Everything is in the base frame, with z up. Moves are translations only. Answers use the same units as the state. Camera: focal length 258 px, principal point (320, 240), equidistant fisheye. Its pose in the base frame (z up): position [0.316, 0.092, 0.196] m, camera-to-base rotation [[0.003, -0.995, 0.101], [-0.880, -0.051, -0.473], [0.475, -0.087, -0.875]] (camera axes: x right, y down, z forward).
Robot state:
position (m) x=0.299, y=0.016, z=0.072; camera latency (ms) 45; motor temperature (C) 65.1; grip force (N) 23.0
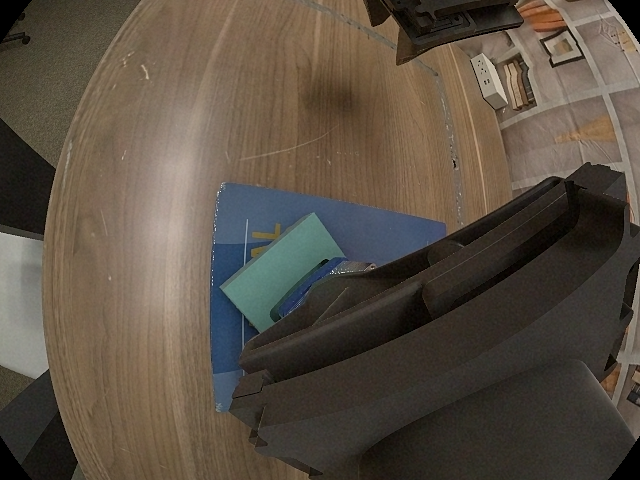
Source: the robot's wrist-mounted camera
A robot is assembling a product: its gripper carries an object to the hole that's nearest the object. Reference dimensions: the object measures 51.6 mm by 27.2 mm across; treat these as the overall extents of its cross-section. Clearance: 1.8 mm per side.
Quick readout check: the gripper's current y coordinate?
0.016
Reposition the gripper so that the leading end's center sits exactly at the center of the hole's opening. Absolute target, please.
x=0.295, y=0.016, z=0.063
